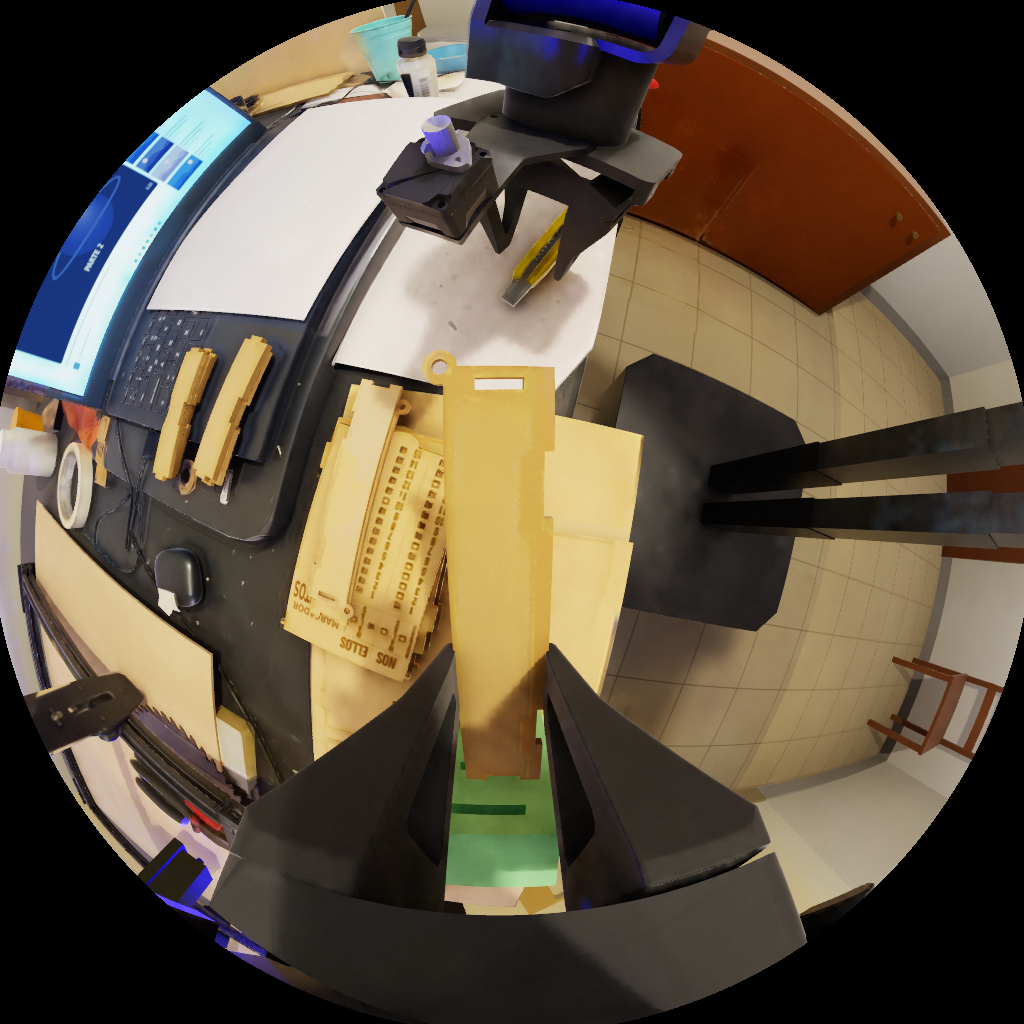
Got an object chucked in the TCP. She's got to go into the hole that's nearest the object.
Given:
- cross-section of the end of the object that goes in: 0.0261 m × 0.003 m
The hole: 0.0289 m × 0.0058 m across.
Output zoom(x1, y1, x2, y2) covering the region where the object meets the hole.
zoom(300, 480, 680, 860)
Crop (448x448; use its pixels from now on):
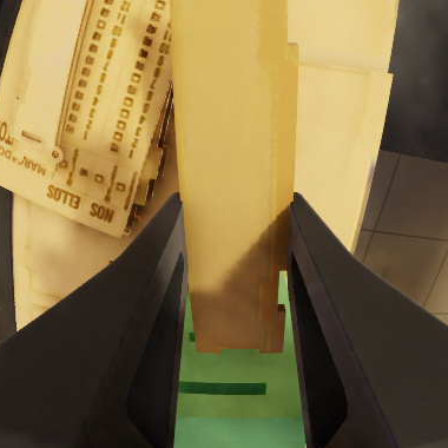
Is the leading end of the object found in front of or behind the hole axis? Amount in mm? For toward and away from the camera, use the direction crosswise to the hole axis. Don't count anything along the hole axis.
0.9 mm in front
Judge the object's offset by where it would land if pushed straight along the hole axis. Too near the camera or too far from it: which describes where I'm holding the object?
Too near the camera.
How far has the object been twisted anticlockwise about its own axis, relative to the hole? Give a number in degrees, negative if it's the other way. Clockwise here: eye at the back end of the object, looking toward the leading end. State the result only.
0.1
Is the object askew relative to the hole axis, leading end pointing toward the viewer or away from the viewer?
Away
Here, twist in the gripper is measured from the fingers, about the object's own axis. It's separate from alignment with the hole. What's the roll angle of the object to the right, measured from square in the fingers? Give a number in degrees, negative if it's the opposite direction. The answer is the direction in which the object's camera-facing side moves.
-1.1
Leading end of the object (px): [239, 350]
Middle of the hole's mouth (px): [222, 388]
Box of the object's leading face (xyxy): [196, 345, 282, 353]
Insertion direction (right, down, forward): [0.01, 1.00, -0.01]
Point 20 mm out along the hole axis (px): [219, 347]
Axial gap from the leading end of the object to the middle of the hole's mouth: 19.3 mm
